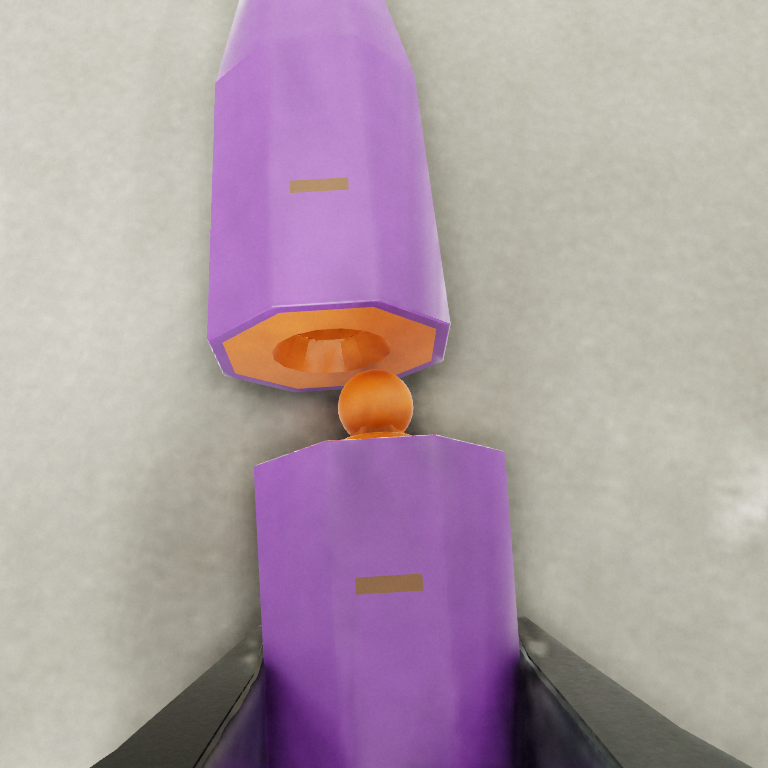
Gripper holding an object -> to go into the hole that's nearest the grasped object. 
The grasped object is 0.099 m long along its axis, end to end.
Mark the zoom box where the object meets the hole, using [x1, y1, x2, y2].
[160, 260, 520, 620]
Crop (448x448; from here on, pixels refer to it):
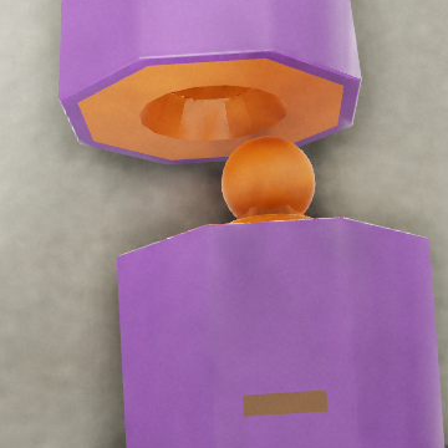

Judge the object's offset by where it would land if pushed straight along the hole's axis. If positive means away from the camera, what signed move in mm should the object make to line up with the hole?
-2 mm

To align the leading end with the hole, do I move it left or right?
Left

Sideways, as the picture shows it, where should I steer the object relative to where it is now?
Further left
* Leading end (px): (265, 139)
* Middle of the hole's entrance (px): (213, 113)
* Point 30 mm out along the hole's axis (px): (228, 369)
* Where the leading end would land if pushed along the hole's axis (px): (263, 116)
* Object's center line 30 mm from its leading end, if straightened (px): (284, 394)
